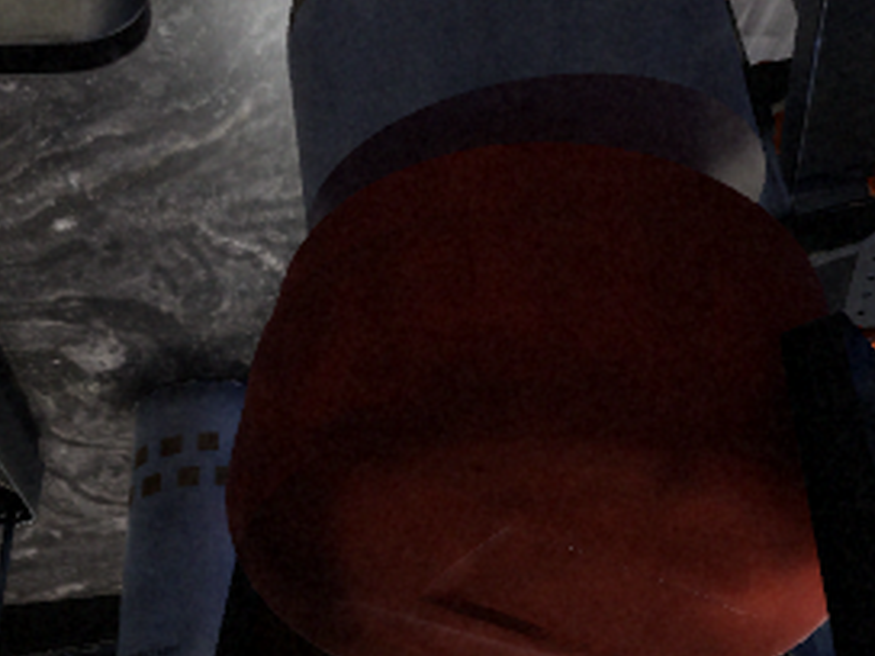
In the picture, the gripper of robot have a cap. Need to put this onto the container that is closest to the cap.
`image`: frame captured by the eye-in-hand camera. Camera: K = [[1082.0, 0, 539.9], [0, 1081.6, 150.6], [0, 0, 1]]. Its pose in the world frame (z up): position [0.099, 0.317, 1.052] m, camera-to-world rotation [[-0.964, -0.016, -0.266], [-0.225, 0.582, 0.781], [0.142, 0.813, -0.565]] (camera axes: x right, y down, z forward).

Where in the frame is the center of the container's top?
(540, 222)
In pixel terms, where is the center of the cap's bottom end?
(551, 345)
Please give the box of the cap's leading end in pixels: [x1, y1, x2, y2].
[279, 139, 826, 493]
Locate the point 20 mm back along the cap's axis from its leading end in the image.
(548, 478)
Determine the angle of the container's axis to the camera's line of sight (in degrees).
59
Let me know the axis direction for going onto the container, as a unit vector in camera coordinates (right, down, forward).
[-0.14, -0.81, 0.56]
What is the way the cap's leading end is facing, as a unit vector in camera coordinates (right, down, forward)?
[0.02, -0.66, 0.75]
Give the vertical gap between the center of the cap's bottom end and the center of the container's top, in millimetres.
19.1
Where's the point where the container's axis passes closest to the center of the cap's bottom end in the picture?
(561, 344)
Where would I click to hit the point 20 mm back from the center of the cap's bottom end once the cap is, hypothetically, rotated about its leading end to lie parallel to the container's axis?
(575, 494)
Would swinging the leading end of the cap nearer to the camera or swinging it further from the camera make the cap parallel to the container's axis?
Nearer
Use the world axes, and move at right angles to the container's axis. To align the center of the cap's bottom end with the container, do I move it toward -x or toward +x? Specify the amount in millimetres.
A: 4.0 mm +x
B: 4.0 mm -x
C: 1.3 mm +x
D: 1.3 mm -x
D
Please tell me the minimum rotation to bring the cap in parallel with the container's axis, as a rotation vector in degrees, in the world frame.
[-12, -12, 0]
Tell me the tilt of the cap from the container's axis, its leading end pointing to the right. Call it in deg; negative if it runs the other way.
8
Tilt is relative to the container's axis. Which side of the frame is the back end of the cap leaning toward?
Left
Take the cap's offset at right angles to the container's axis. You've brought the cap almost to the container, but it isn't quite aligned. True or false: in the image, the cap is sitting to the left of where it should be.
True
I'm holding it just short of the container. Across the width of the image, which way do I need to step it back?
To the right.
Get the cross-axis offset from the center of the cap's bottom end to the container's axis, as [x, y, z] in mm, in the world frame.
[-1.3, -0.1, 0.0]
